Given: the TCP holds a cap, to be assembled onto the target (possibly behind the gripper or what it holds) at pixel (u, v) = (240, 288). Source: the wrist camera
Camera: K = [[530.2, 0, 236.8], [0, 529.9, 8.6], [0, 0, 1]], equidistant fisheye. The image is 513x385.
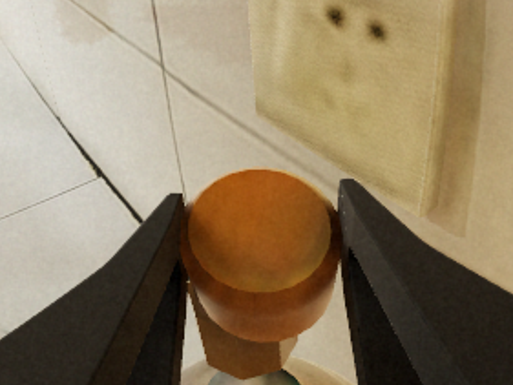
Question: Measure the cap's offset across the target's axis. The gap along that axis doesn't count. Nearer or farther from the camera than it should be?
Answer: nearer

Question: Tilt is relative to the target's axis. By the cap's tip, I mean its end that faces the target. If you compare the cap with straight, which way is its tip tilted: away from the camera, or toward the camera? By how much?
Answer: Away from the camera, 18 degrees

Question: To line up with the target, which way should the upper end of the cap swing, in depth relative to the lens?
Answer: Away from the lens

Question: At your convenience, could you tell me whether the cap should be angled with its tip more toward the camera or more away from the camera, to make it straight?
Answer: Toward

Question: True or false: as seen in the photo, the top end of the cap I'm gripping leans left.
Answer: False

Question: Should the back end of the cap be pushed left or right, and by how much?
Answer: Left, 2°

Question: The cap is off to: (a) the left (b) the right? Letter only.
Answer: b
